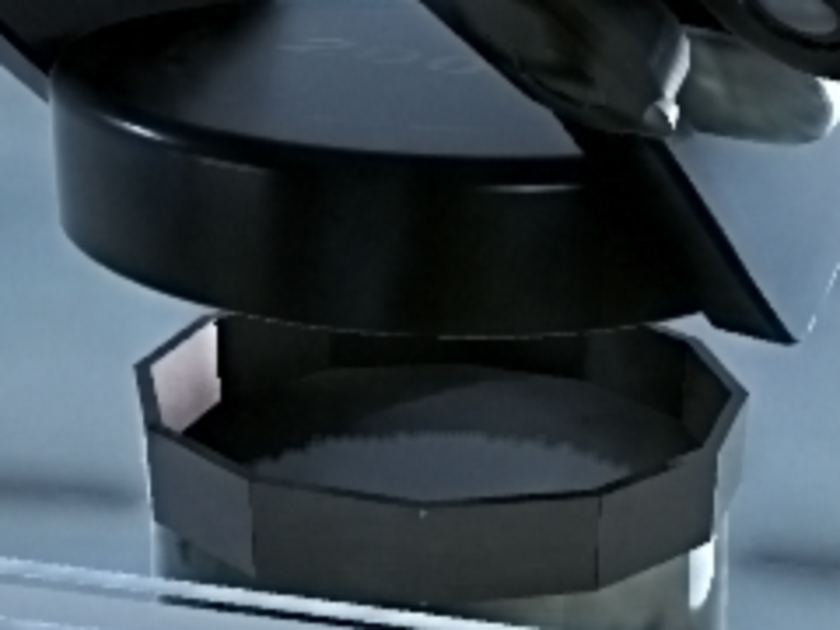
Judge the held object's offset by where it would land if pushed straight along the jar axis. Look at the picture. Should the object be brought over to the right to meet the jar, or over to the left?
right

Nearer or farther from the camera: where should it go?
farther

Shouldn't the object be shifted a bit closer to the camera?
No

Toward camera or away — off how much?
1.9 mm toward the camera.
